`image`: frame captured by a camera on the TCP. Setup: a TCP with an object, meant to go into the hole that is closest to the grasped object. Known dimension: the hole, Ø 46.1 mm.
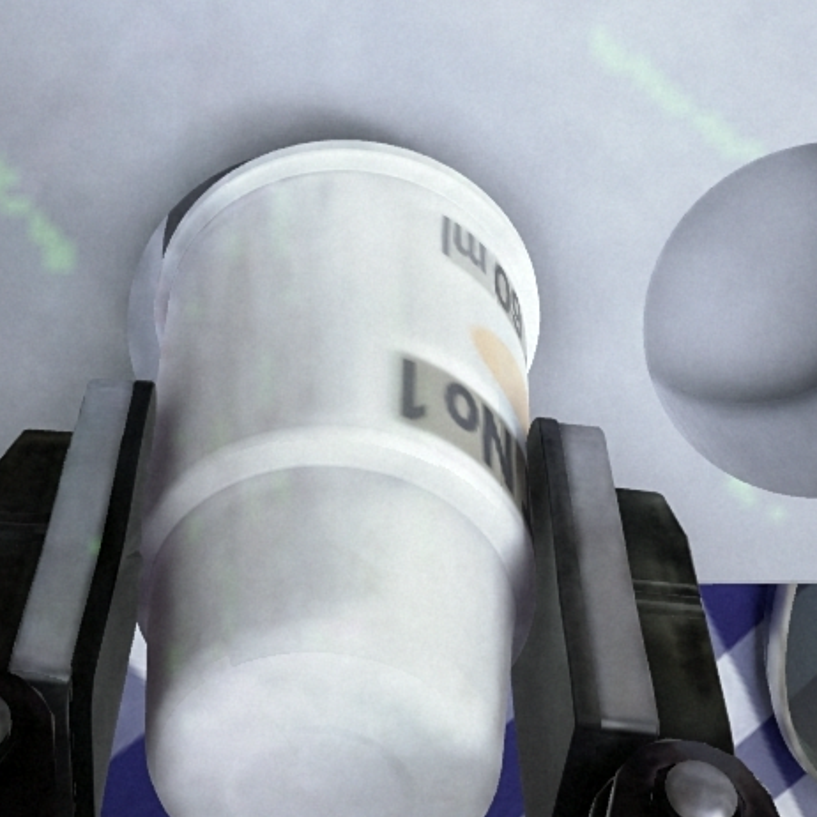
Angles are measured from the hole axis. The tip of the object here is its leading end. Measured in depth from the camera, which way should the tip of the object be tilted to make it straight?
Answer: Away from the camera
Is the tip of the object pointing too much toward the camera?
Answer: Yes
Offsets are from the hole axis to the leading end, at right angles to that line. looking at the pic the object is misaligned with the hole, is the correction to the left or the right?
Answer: to the left
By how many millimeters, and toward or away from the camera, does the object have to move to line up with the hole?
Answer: 5.8 mm away from the camera.
